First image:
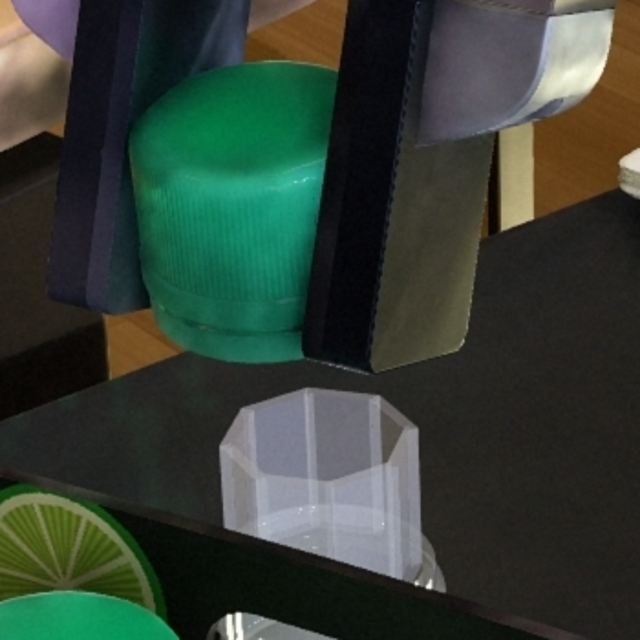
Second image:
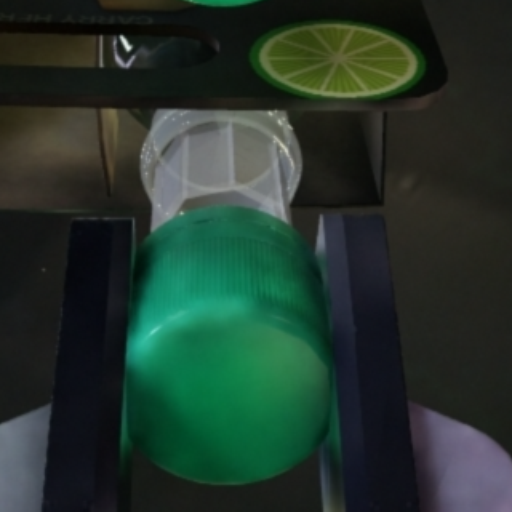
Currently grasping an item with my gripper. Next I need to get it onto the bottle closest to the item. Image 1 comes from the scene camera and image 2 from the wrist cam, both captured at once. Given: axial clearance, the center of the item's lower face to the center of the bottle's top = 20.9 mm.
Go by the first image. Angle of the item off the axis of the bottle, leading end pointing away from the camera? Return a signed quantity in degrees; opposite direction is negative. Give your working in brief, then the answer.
If it were straight, the item would be seen about 61° from end-on
It's seen about 58° from end-on
Its tail end leans 61 - 58 = 3° nearer to the camera, so its leading end points further from the camera
Answer: +3

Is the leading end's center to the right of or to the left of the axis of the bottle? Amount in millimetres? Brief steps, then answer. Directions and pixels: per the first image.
Leading end at [275, 295], bottle at [319, 437]
Gap along the axis ≈ 20.9 mm
Pushed straight on, it lands at [284, 471]
Its miss has a component of 36.4 px to the left
Scale that way ≈ 9.52 px/mm
Offset = 36.4 / 9.52 = 3.8 mm
Answer: 3.8 mm left

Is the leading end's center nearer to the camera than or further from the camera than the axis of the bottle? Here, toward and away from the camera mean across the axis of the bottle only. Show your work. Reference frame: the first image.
The first image: leading end at [275, 295], bottle at [319, 437]
The second image: leading end at [223, 291], bottle at [222, 240]
Let g be the gap along the axis, d the offset away from the first image's camera, and s the offset to the right in the first image
s ≈ -3.8 mm
In the first image it looks 14.5 mm out along the axis: 0.86 g + 0.51 d = 14.5
In the second image it looks 0.0 mm across the axis (right is positive): 0.5 d - 0.87 s = 0.0
Solving: g = 20.8 mm, d = -6.6 mm
Answer: nearer
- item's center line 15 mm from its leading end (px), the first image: [261, 167]
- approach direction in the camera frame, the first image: [0.05, 0.87, 0.48]
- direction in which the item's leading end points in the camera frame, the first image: [0.10, 0.84, 0.53]
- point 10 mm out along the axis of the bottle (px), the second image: [223, 284]
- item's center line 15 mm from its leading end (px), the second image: [228, 367]
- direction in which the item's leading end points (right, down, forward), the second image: [-0.04, -0.39, 0.92]
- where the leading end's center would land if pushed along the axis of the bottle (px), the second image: [221, 196]
